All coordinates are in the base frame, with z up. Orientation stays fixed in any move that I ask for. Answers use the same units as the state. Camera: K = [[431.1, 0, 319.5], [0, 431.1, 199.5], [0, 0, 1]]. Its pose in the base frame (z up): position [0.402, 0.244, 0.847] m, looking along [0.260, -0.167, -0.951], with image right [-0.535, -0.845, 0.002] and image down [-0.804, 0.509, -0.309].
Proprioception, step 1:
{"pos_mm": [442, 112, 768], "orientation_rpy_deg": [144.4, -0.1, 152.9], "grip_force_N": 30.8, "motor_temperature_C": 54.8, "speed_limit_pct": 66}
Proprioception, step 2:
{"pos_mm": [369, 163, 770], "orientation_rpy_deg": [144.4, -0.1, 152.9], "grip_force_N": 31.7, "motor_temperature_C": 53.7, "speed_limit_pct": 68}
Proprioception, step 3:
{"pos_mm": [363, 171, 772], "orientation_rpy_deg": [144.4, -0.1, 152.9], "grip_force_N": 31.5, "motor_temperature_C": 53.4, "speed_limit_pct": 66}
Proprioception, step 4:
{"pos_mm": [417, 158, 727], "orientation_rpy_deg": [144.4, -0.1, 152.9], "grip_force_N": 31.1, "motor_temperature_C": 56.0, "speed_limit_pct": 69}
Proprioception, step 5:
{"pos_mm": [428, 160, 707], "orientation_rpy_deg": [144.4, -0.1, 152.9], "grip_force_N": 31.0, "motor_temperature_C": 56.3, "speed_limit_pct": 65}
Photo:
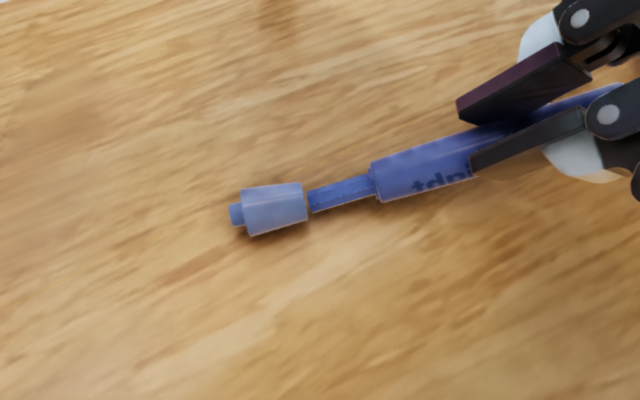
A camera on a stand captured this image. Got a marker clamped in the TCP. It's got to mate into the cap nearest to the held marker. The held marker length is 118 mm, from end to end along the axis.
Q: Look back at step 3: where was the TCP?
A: [363, 171, 772]
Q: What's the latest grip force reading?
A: 31.0 N
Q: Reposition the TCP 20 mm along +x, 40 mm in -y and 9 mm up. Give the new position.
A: [448, 120, 716]
